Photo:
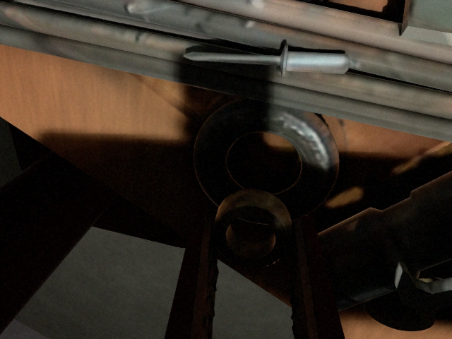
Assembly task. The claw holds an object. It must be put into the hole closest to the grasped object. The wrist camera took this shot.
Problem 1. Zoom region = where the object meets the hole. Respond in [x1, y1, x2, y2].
[140, 120, 340, 320]
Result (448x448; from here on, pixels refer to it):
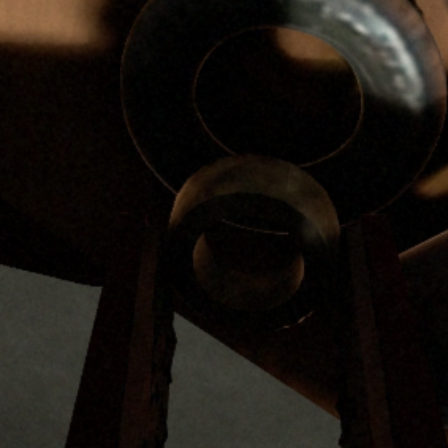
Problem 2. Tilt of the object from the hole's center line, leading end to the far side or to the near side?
far side
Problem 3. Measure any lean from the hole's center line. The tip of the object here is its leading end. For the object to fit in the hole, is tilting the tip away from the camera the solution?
No
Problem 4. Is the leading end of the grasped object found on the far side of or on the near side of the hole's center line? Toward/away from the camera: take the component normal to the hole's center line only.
far side
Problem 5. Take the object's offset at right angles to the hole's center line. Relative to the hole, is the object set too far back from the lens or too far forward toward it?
Too far back from the lens, 5.8 mm.
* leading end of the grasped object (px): (253, 230)
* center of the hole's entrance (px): (273, 117)
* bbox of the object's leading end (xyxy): [171, 153, 340, 302]
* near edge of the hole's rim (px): (293, 19)
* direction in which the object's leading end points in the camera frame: [0.17, -0.36, 0.92]
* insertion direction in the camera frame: [0.20, -0.50, 0.84]
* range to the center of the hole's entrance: 11.3 cm
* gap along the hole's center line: 20.4 mm
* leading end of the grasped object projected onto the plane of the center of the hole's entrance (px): (270, 148)
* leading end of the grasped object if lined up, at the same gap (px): (256, 196)
